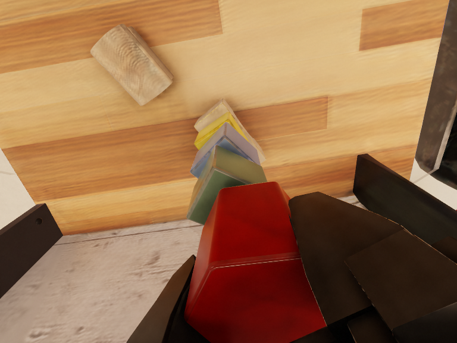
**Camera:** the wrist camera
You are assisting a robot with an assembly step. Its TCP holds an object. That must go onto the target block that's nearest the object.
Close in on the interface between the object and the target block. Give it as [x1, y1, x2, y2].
[100, 113, 330, 343]
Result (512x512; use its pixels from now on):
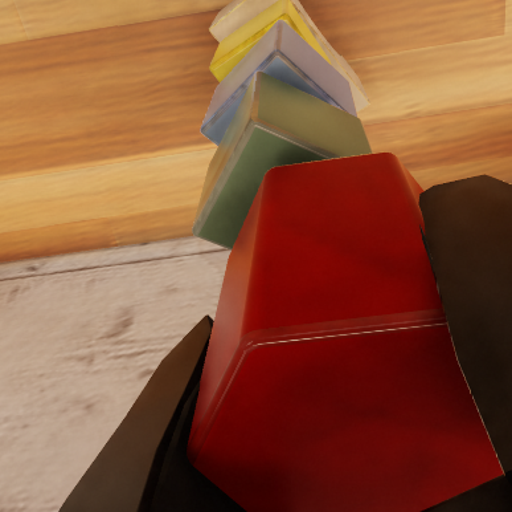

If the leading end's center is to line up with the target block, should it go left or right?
Left

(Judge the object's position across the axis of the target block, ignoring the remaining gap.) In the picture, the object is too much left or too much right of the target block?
Too much right

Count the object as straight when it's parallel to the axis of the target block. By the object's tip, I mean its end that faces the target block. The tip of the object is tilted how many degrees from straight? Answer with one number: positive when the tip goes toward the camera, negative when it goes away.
-3°

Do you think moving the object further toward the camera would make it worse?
No

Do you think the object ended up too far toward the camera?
No

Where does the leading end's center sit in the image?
x=340, y=245

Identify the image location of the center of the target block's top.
x=285, y=209

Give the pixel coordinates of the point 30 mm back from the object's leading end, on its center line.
x=363, y=380

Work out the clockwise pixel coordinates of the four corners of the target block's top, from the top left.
x=251, y=116, x=386, y=178, x=313, y=286, x=188, y=237

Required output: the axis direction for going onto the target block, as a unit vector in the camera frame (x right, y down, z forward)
[-0.02, -0.41, 0.91]

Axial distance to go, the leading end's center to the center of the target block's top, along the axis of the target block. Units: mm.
6.6 mm

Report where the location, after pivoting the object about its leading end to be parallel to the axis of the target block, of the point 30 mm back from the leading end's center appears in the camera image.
x=369, y=389

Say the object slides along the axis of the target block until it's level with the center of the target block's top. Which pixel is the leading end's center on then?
x=336, y=225
